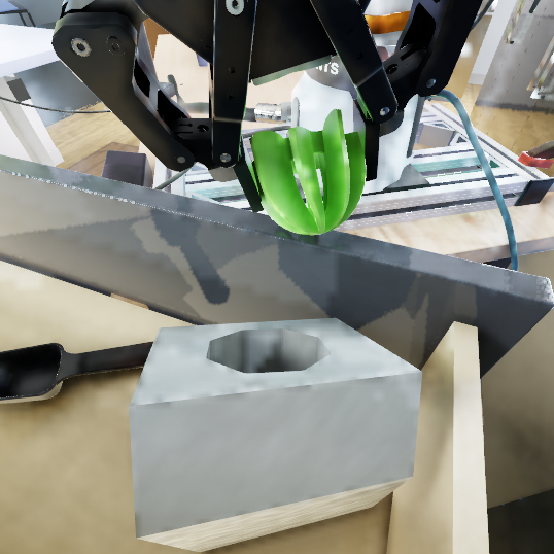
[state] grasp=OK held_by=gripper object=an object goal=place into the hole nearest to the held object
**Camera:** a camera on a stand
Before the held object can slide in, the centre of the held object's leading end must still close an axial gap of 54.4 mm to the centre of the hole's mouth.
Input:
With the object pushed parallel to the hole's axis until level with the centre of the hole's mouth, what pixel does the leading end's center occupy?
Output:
[317, 332]
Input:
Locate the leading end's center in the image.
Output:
[320, 233]
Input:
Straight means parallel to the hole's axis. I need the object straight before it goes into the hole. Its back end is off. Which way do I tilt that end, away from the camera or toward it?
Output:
Toward the camera.
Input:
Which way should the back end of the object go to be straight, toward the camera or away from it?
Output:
Toward the camera, by 6°.
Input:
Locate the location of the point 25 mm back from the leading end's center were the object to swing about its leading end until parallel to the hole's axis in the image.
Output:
[322, 185]
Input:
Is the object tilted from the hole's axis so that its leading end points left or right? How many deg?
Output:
13° right
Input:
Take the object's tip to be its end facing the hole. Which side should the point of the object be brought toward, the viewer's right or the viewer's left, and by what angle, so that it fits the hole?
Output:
The viewer's left, 13°
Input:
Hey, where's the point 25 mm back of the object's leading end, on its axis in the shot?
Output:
[311, 187]
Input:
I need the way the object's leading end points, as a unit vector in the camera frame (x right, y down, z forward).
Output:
[0.21, 0.98, 0.04]
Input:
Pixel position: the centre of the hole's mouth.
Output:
[267, 346]
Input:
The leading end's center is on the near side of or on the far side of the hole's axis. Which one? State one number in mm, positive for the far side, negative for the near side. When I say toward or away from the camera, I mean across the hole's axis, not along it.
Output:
24.6
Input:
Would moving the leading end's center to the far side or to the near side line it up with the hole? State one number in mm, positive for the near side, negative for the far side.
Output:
24.6
